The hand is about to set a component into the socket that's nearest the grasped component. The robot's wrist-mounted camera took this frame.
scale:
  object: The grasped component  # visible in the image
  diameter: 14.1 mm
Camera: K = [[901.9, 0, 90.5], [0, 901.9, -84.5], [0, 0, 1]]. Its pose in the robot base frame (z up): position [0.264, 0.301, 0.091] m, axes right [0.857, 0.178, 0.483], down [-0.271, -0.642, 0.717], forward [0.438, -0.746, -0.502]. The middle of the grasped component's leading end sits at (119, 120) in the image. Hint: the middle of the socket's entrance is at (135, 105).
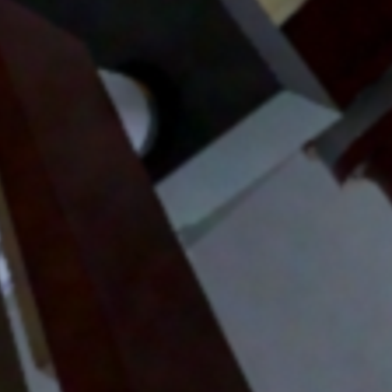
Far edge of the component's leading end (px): (82, 111)
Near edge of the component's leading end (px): (158, 130)
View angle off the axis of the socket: 25 degrees
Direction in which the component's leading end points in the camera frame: [0.48, 0.26, 0.84]
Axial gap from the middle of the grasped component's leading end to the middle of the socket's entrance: 4 mm
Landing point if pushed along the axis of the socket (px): (131, 122)

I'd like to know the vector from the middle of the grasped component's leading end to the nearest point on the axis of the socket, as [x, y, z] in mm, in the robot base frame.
[1.6, 1.5, -1.8]

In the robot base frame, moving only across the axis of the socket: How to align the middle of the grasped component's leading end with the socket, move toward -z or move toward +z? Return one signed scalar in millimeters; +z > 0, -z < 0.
-2

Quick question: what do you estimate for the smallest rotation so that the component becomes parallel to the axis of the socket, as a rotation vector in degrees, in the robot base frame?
[0, 0, -2]

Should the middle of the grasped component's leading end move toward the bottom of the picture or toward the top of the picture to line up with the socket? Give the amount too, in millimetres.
3 mm up

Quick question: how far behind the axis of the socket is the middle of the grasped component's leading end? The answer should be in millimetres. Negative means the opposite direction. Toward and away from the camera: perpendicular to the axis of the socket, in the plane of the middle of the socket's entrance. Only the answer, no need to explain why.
0

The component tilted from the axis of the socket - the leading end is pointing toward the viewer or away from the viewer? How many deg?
1 degree toward

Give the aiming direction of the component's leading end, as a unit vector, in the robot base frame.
[0.71, -0.70, 0.00]
